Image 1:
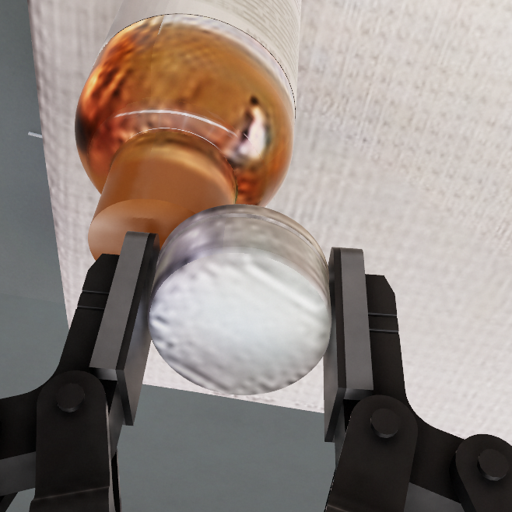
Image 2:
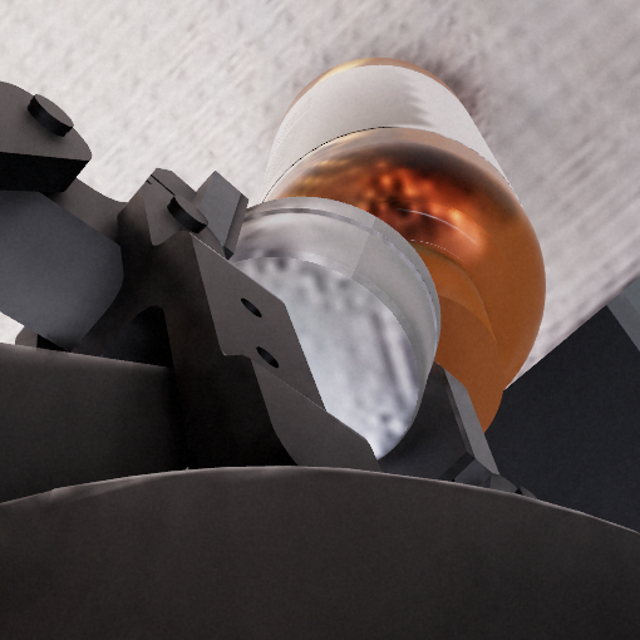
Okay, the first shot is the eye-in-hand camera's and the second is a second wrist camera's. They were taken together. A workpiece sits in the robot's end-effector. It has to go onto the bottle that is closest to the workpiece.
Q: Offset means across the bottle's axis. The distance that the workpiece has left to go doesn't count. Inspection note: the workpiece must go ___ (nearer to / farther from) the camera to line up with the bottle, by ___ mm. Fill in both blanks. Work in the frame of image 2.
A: Farther from, 16.7 mm
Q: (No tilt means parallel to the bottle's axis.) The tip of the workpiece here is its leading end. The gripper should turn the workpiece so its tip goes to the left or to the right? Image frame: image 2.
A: So the tip goes to the left.
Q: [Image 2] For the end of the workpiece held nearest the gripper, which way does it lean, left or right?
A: left
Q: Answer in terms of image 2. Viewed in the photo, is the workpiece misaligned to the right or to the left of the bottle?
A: Left
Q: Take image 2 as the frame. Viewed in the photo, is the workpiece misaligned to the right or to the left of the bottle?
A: Left
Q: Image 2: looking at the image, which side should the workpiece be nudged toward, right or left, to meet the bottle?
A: right
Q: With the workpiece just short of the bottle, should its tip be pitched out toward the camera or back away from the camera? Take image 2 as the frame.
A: Back away from the camera
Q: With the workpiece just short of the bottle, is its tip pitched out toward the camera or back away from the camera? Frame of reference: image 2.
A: Out toward the camera
